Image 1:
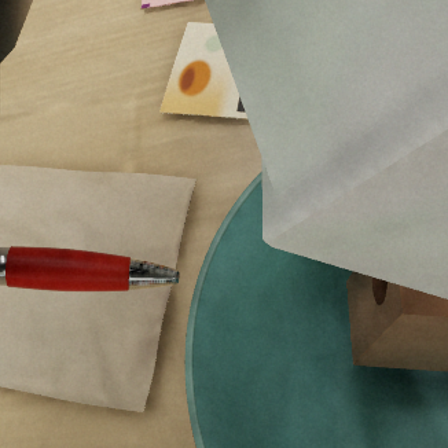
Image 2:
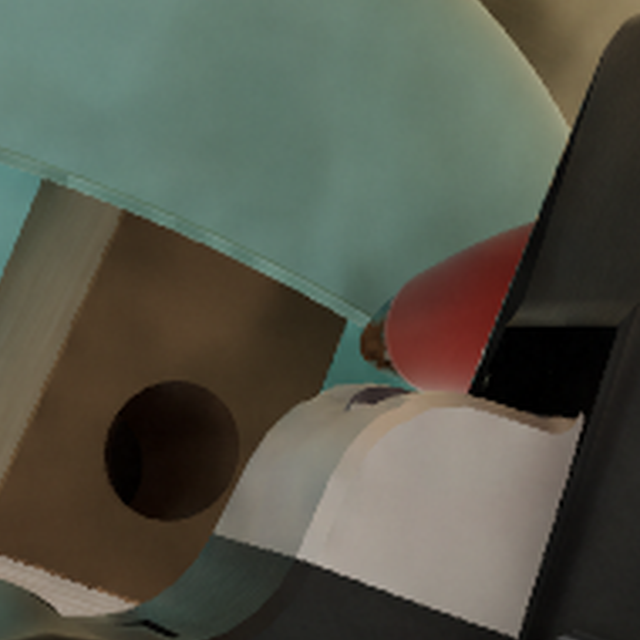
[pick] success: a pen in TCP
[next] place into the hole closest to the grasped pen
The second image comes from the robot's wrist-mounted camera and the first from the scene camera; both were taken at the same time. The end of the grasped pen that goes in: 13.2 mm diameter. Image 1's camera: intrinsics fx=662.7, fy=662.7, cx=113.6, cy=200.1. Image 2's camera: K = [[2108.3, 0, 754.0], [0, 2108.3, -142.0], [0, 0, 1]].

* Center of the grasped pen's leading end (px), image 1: (179,277)
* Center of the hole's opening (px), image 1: (379,279)
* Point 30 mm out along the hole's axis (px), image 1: (272,273)
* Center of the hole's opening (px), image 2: (173,450)
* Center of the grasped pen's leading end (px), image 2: (381,343)
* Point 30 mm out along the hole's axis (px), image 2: (260,432)
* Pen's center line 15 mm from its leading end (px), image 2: (444,331)
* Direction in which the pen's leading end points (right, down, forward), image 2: [-0.49, 0.26, 0.83]
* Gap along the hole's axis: 57.0 mm
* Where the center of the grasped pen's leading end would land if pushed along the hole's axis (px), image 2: (193,394)
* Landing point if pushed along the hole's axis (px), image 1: (373,288)
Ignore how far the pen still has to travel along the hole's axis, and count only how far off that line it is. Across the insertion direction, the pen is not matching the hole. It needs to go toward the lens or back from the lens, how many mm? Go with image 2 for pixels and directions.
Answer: Toward the lens, 3.2 mm.
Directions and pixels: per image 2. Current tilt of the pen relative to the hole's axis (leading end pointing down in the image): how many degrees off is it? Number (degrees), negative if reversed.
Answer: -1
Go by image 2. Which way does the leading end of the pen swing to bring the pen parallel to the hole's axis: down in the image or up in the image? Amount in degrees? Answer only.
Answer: 1 degree down
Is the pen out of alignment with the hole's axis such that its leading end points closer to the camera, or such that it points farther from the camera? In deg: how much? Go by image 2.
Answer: 1 degree farther
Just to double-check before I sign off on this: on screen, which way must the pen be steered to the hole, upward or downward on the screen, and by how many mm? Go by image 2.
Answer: Downward, 5.4 mm
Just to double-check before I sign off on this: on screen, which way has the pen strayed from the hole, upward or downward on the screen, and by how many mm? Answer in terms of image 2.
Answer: Upward, 5.4 mm
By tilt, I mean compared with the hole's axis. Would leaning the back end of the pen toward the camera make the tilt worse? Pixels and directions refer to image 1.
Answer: Yes
